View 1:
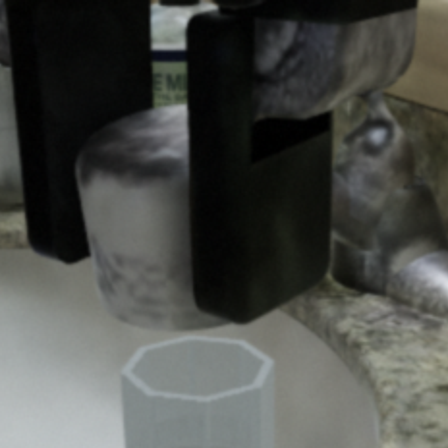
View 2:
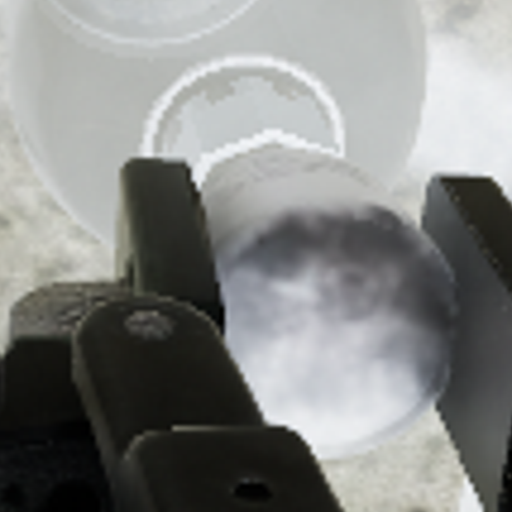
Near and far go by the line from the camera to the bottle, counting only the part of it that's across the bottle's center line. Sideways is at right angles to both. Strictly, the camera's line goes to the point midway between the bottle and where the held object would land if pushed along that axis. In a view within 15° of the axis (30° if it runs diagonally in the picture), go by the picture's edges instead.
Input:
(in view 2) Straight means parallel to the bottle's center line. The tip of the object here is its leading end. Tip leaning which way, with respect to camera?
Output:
Away from the camera.
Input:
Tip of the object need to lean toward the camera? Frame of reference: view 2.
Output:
Yes
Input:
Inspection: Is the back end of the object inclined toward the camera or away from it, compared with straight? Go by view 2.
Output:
The back end is inclined 8° toward the camera.
